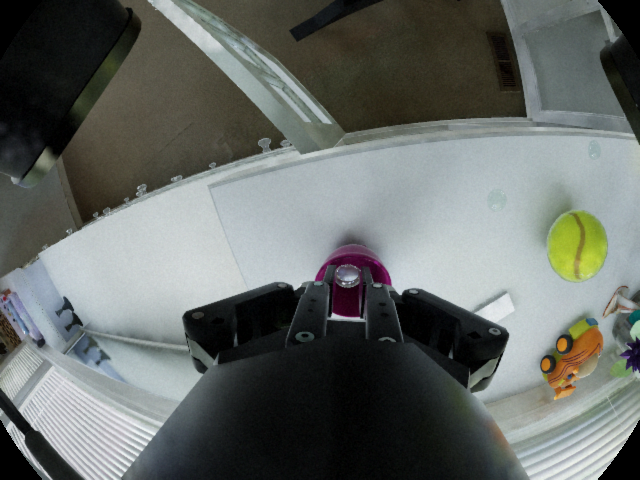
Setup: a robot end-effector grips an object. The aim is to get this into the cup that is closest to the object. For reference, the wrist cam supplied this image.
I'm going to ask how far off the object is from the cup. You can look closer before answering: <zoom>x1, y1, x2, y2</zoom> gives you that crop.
<zoom>280, 160, 470, 350</zoom>
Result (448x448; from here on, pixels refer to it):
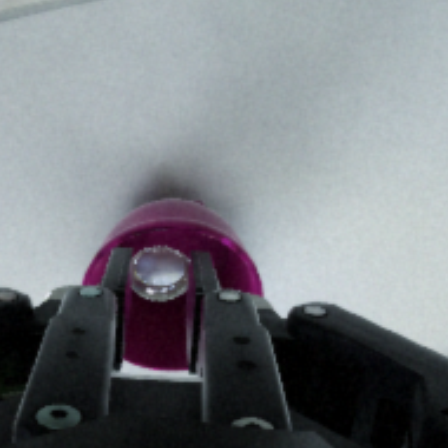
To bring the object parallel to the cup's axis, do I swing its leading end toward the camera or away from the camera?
away
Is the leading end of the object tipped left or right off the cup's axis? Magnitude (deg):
0°
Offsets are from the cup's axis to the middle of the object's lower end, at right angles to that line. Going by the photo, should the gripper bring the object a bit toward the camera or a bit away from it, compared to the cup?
A bit away from the camera, 17 mm.
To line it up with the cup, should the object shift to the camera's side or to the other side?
the other side
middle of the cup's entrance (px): [171, 305]
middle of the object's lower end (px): [160, 267]
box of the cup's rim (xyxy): [86, 230, 257, 368]
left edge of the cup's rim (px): [85, 301]
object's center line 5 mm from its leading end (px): [159, 279]
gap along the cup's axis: 4 mm
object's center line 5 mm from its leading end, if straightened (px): [159, 277]
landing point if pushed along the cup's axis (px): [160, 260]
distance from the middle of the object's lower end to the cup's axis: 17 mm
